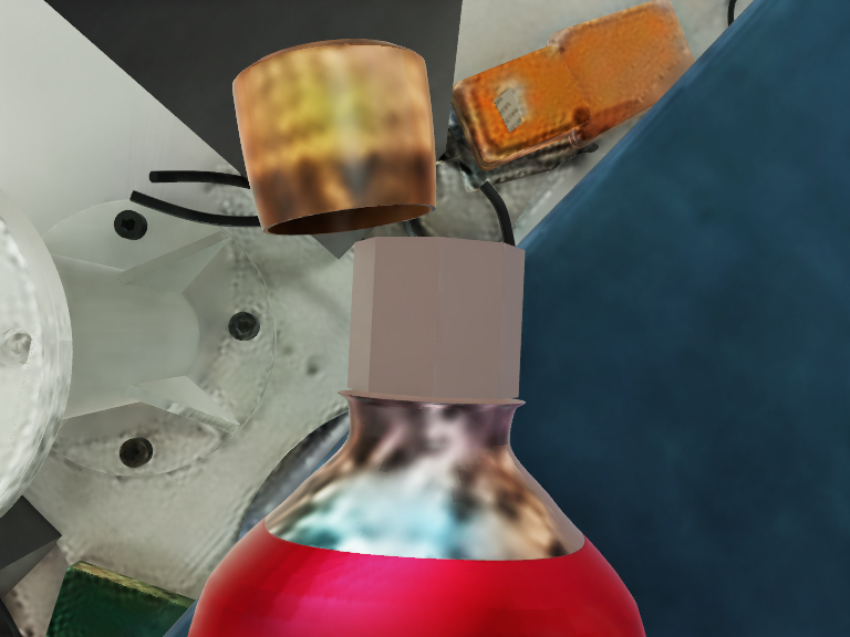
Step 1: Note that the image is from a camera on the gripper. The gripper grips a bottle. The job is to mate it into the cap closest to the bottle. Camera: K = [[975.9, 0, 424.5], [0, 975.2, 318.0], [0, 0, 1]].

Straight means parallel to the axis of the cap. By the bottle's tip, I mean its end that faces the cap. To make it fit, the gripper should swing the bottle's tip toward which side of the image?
Left
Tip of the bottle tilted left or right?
Right
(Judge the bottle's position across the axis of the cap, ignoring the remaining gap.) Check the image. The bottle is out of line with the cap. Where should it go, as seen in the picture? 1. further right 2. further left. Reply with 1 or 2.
2
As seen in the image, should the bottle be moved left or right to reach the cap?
Left
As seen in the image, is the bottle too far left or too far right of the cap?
Too far right
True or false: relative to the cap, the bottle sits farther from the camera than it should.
False
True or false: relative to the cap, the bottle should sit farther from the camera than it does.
True
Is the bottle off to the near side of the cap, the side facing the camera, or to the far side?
near
